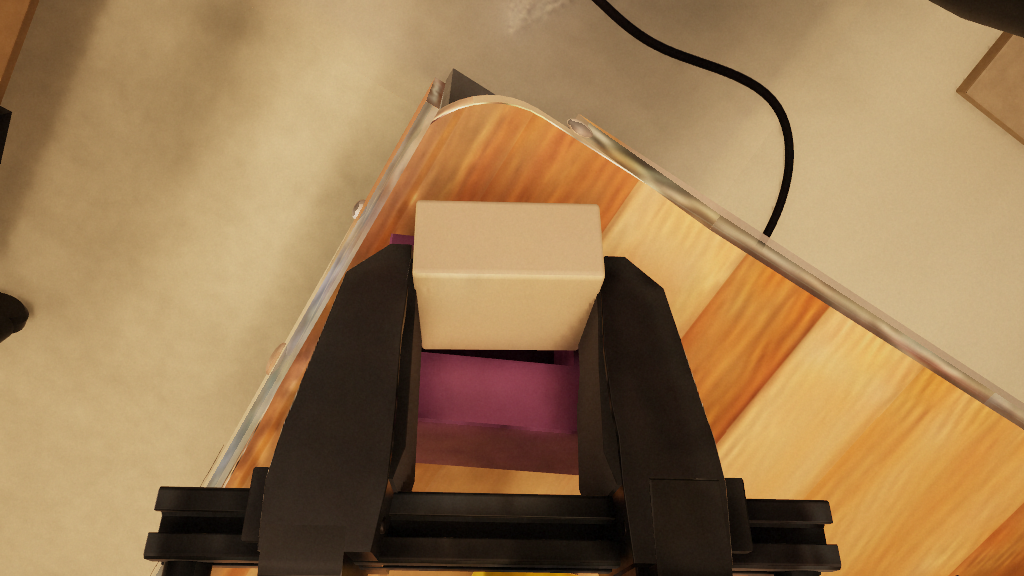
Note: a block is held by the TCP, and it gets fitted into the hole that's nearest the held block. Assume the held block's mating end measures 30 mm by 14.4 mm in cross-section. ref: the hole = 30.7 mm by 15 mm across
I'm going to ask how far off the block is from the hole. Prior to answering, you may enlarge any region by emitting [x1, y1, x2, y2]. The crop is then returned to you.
[360, 160, 670, 470]
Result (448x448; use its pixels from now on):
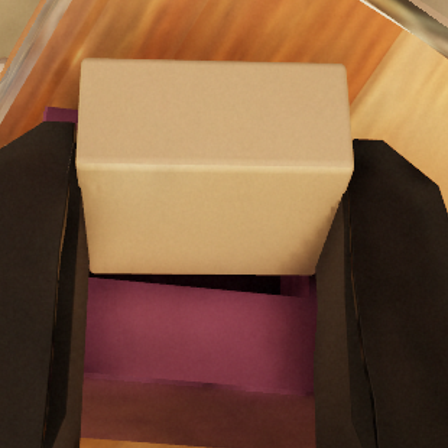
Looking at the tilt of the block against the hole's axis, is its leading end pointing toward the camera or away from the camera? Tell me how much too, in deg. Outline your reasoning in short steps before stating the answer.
Leading end at (202, 228)
30 mm back along its center line: (215, 115)
If it were straight, that would be at (241, 92)
The difference has a component of 27.8 px toward the camera
At about 7.06 px/mm, that's 27.8 / 7.06 = 3.9 mm
Its rear end leans asin(3.9 / 30) = 7° that way, so its leading end points away from the camera
So: away, 7°
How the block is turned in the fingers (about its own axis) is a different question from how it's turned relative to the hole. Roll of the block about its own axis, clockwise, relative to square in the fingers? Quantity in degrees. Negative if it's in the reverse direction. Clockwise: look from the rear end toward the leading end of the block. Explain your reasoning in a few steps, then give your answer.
Across its leading end, its midline runs from (91, 227) to (312, 229)
Square in the fingers, that would run from (91, 224) to (312, 231)
So it's rolled about 1° counterclockwise
So: -1
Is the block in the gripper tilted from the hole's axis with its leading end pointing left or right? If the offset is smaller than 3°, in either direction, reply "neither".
right
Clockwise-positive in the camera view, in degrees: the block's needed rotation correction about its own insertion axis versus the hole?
3°
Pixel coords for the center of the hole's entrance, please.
(199, 239)
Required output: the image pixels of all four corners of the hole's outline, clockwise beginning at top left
(93, 181), (306, 204), (309, 298), (82, 276)
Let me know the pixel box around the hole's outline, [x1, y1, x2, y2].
[82, 181, 309, 298]
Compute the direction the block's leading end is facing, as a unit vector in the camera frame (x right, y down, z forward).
[-0.06, 0.45, 0.89]
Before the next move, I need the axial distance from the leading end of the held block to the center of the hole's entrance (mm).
2.7 mm
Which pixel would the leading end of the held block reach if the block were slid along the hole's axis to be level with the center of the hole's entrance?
(199, 238)
